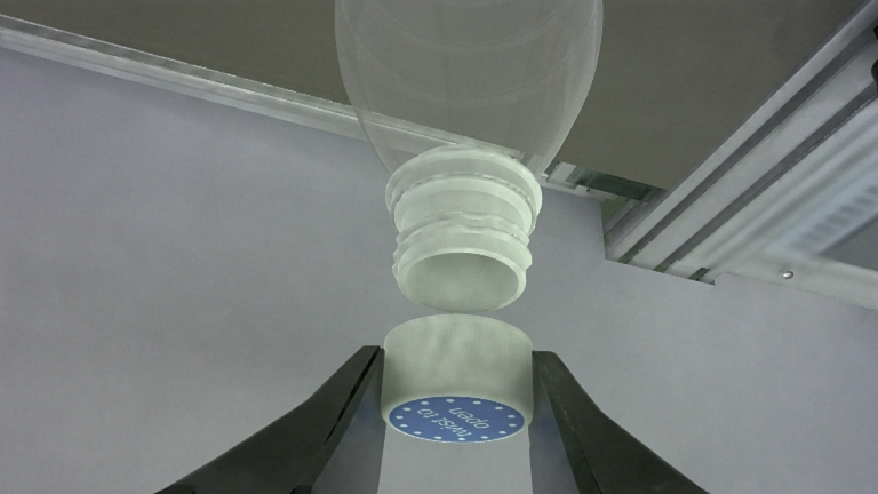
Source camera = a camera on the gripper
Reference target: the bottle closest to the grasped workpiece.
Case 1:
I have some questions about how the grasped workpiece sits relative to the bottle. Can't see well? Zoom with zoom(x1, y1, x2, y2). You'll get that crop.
zoom(310, 180, 620, 490)
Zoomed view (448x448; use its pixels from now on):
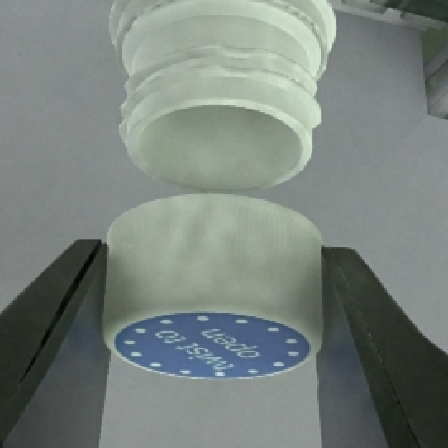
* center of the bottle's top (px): (218, 151)
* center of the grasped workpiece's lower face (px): (214, 242)
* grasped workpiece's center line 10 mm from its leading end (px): (212, 309)
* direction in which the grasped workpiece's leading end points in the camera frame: [0.04, -0.84, 0.54]
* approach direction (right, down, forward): [0.04, -0.84, 0.54]
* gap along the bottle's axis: 6 mm
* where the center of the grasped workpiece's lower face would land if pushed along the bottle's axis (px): (215, 203)
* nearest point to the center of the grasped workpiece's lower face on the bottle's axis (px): (217, 192)

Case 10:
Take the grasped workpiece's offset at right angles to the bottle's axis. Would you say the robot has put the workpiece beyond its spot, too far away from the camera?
Yes

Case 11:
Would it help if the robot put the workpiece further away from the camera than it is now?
No
